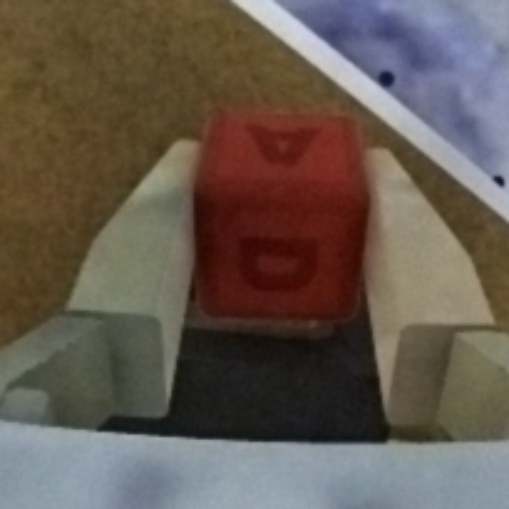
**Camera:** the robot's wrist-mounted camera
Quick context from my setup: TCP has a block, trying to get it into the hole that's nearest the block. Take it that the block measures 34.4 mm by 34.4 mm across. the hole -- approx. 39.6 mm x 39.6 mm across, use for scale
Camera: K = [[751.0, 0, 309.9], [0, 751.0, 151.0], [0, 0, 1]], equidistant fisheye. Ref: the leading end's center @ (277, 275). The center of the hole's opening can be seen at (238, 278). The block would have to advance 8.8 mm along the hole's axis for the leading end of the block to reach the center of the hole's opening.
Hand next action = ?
Tilt the block's back end 3 degrees right and 10 degrees to the far side, pivoting on its leading end. Shift the block 9.2 mm left and 11.9 mm to the far side. Then guide it straight in.

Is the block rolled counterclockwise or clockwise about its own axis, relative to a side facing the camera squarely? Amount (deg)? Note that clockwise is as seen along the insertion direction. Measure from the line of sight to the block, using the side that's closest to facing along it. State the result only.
Counterclockwise, 1 degree

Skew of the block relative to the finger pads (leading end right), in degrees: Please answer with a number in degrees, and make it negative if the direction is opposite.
0

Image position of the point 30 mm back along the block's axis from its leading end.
(282, 163)

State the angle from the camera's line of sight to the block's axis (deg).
50 degrees

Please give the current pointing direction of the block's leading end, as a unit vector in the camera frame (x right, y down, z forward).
[-0.06, 0.86, 0.50]

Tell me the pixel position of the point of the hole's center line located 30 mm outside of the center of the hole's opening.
(247, 167)

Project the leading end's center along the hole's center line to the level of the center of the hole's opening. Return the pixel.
(274, 307)

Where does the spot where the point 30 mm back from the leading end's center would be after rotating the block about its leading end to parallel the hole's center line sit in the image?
(290, 153)
